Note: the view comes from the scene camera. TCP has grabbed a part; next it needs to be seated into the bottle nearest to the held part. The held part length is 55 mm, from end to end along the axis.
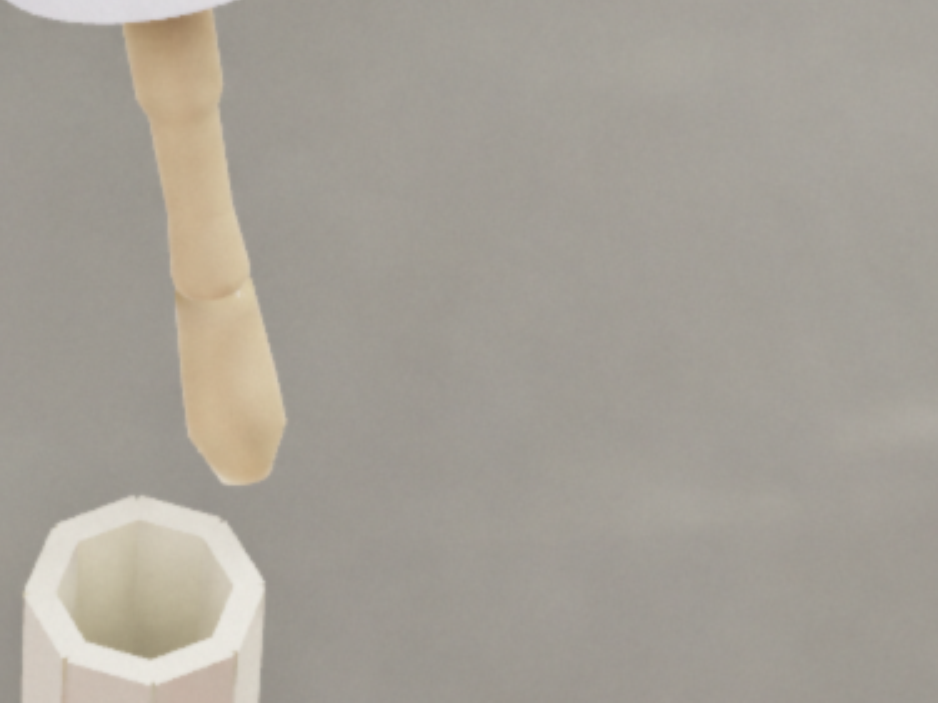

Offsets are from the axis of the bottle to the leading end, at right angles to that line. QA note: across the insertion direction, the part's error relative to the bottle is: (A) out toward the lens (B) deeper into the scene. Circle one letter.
B

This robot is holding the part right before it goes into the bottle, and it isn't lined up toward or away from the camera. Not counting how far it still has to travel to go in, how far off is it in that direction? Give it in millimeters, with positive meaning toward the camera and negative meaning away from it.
-4 mm

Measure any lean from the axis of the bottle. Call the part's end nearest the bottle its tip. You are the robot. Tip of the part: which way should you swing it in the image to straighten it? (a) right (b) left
b

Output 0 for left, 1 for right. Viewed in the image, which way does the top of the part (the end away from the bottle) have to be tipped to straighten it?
1

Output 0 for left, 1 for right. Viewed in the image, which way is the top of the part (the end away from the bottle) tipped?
0

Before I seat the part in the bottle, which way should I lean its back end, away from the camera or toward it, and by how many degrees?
Toward the camera, by 22 degrees.

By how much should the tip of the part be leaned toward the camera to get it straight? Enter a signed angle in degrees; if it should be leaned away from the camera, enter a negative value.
-22°

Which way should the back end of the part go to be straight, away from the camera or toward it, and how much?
Toward the camera, 22 degrees.

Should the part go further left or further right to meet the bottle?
left

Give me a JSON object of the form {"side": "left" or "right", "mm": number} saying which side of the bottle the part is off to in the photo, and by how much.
{"side": "right", "mm": 4}

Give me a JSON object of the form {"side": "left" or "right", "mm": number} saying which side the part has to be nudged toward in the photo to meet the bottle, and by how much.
{"side": "left", "mm": 4}
